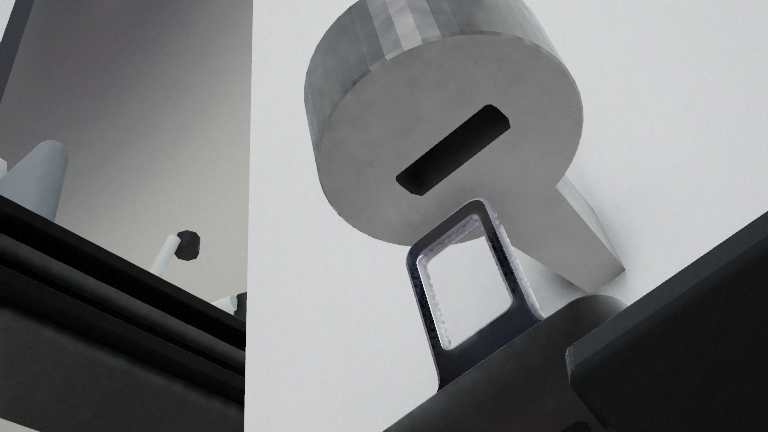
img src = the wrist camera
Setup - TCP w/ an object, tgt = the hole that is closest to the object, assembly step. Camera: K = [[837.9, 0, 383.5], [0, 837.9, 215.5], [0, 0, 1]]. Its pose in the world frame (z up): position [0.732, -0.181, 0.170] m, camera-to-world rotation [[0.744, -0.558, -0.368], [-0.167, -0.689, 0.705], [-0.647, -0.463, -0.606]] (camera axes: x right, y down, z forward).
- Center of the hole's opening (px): (452, 152)
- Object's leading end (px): (444, 224)
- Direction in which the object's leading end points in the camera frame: [-0.17, -0.61, 0.78]
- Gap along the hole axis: 18 mm
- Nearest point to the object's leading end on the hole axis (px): (475, 211)
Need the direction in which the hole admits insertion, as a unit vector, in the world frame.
[-0.02, 1.00, 0.00]
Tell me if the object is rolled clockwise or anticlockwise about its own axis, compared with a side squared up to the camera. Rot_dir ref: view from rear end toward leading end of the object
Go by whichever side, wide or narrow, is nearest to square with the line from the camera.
Anticlockwise
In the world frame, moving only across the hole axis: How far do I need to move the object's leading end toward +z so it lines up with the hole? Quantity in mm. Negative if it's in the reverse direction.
-2
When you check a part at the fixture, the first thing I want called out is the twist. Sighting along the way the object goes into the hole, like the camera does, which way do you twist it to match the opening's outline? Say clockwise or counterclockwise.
counterclockwise
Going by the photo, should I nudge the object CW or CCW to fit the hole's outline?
Nudge it 2° CCW.
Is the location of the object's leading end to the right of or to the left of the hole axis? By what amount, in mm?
6 mm left
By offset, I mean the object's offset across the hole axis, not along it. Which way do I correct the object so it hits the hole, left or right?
right
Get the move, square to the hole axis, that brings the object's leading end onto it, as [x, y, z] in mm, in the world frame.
[5.9, 0.1, -2.0]
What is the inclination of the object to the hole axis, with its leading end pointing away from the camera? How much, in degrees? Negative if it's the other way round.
5
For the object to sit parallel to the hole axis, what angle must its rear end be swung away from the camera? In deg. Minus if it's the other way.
5
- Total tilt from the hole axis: 6°
